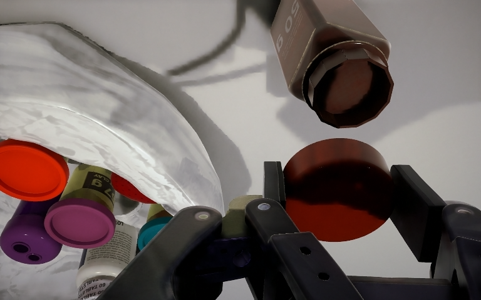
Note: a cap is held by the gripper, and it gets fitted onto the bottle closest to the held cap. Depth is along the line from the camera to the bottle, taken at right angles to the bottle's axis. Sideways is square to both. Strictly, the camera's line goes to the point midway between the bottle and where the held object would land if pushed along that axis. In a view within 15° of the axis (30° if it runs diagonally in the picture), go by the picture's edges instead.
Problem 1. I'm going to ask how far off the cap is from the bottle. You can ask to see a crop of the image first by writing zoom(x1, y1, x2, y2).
zoom(180, 40, 410, 270)
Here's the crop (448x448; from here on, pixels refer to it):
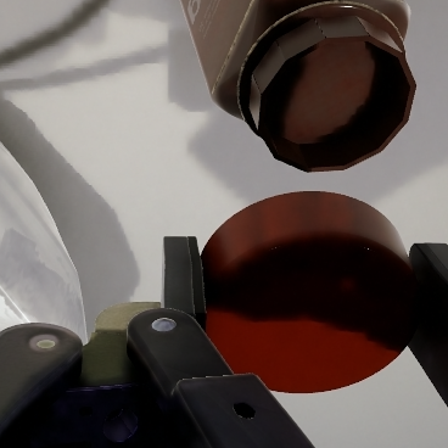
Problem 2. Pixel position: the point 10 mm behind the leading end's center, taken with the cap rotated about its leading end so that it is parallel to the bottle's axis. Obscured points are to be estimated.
(311, 309)
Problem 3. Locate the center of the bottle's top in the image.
(336, 108)
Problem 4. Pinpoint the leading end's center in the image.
(299, 275)
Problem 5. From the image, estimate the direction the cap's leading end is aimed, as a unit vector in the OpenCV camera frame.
[0.05, -0.57, 0.82]
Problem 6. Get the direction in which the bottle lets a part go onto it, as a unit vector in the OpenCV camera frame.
[-0.07, -0.63, 0.77]
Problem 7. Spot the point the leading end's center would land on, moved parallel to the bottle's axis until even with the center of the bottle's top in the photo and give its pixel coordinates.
(261, 170)
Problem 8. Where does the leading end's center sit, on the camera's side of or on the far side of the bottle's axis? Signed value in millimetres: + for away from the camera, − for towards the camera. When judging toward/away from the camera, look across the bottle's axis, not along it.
+8.0
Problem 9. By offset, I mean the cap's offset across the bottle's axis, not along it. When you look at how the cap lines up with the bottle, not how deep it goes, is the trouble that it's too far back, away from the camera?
Yes
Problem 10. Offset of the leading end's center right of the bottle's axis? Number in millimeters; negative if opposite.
-22.3
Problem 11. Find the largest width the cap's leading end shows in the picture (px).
211
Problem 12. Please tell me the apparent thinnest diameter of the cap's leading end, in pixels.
158
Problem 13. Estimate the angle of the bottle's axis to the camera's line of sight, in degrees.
37
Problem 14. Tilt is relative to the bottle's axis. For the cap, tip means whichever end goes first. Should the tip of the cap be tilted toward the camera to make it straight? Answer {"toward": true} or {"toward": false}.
{"toward": true}
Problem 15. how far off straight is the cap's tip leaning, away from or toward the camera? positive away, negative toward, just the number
+7°
